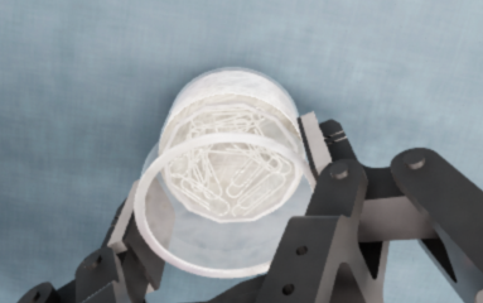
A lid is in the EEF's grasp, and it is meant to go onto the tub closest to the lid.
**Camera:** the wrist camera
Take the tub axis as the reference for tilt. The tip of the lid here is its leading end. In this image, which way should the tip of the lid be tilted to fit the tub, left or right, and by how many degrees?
Right, 4 degrees
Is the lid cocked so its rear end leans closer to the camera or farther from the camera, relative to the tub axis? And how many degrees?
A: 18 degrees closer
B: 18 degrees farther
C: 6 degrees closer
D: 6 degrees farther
D
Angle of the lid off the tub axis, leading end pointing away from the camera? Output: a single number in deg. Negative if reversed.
-6
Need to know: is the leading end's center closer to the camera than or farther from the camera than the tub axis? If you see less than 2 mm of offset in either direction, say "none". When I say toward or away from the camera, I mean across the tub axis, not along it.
Closer
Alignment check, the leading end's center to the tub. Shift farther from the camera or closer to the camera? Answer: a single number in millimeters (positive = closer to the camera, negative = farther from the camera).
-3.3
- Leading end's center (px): (229, 187)
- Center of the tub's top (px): (230, 166)
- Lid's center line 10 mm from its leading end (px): (229, 208)
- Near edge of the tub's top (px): (236, 103)
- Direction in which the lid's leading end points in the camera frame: [-0.04, -0.42, 0.91]
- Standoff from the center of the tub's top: 18.4 mm
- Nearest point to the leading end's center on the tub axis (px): (228, 195)
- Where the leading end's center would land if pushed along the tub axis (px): (231, 159)
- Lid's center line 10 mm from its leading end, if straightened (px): (227, 206)
